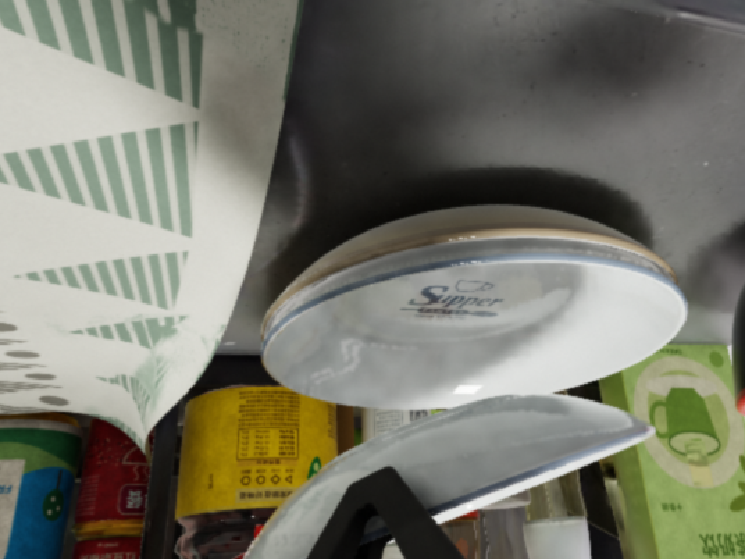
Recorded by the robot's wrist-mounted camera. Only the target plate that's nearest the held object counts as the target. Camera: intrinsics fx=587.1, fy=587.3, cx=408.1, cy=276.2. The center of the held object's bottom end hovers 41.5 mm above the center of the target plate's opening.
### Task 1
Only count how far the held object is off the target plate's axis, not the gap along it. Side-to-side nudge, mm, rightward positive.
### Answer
25.2 mm
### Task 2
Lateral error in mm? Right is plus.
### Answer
-25.2 mm
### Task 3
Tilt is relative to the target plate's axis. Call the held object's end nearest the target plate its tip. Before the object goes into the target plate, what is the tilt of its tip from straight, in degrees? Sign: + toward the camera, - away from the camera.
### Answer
+3.5°
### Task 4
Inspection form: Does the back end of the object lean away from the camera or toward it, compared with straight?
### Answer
The back end leans 3.5° away from the camera.
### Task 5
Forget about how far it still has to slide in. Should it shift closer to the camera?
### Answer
No
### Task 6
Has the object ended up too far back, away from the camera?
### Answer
No
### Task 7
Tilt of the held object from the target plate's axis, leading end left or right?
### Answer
Left
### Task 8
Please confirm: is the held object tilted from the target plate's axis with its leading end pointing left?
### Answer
Yes
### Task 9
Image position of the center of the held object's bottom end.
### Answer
[422, 438]
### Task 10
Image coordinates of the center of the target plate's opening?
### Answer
[471, 356]
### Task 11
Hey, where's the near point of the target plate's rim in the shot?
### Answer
[472, 266]
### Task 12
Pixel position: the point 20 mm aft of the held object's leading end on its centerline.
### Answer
[439, 486]
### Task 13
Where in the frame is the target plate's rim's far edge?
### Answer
[470, 405]
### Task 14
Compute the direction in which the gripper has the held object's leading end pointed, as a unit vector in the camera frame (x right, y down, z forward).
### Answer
[-0.33, -0.86, 0.39]
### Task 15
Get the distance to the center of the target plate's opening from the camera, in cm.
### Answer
28.7 cm
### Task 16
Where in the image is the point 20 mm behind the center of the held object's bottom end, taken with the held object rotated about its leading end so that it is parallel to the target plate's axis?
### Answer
[427, 489]
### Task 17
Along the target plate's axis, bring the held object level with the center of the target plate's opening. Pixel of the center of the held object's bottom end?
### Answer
[414, 343]
